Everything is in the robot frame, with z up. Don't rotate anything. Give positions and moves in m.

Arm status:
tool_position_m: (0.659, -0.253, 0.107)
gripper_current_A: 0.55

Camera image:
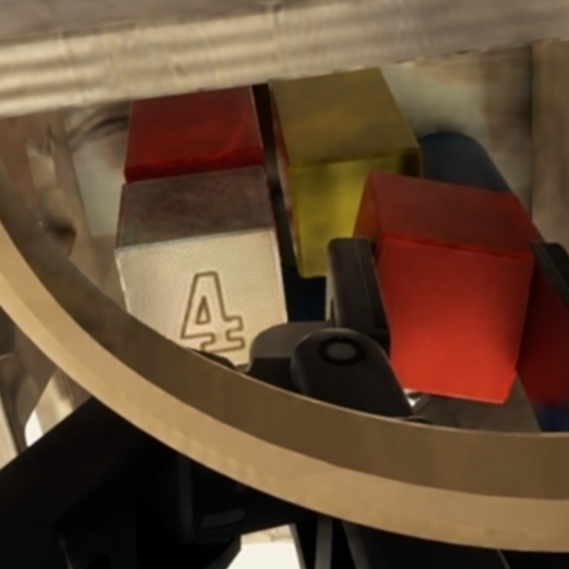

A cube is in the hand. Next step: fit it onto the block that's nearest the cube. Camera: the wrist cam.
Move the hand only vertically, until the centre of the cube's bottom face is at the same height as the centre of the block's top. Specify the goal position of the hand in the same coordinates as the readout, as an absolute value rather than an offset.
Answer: (0.659, -0.253, 0.082)
